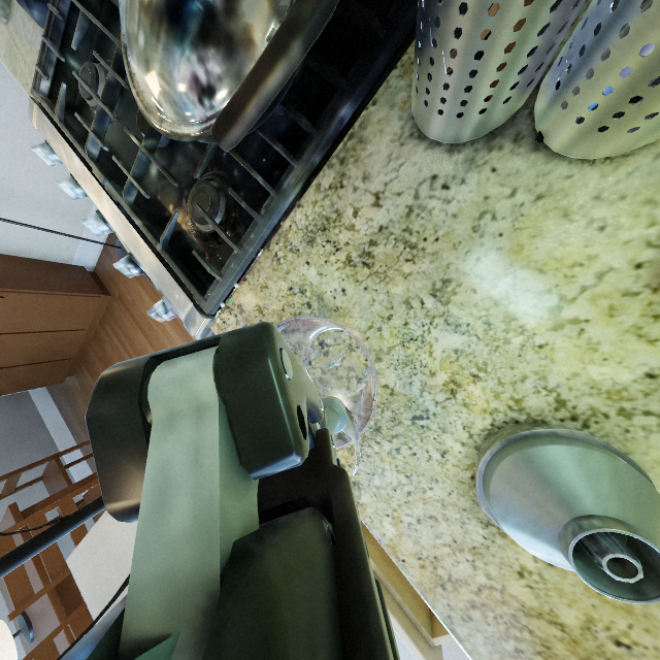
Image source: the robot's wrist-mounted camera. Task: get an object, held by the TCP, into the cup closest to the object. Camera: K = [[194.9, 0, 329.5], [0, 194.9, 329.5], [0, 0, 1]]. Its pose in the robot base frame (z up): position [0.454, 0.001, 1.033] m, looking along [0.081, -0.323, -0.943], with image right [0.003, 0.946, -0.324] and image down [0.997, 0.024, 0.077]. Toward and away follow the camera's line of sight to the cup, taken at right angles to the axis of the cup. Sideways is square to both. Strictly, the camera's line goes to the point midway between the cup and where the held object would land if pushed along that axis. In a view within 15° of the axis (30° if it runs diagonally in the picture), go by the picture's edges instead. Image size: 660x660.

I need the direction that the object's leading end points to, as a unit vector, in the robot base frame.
[0.04, -0.12, -0.99]
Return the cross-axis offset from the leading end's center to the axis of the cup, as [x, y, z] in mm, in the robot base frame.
[-13.9, -31.4, 0.0]
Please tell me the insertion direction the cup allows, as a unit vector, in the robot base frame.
[0.00, 0.00, -1.00]
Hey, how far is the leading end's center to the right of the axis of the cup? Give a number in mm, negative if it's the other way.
32.8
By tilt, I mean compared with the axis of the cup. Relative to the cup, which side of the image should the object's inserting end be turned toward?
Right
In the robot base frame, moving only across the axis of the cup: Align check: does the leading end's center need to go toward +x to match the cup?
No
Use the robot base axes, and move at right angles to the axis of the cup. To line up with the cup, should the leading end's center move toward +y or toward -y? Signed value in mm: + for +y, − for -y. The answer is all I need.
-31.4
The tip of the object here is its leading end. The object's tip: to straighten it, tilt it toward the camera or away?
Toward, by 7°.
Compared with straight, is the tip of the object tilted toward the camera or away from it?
The tip is tilted 7° away from the camera.
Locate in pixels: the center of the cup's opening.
[307, 384]
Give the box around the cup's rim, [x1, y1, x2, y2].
[253, 317, 375, 448]
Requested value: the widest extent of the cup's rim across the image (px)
136
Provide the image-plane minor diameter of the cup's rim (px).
116
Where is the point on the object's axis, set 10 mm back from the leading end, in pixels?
[329, 416]
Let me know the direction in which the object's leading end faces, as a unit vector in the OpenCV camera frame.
[0.20, -0.03, 0.98]
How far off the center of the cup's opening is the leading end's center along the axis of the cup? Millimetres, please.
17.0 mm
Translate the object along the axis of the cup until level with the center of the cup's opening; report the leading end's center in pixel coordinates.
[337, 402]
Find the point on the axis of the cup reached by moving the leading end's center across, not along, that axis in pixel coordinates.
[299, 390]
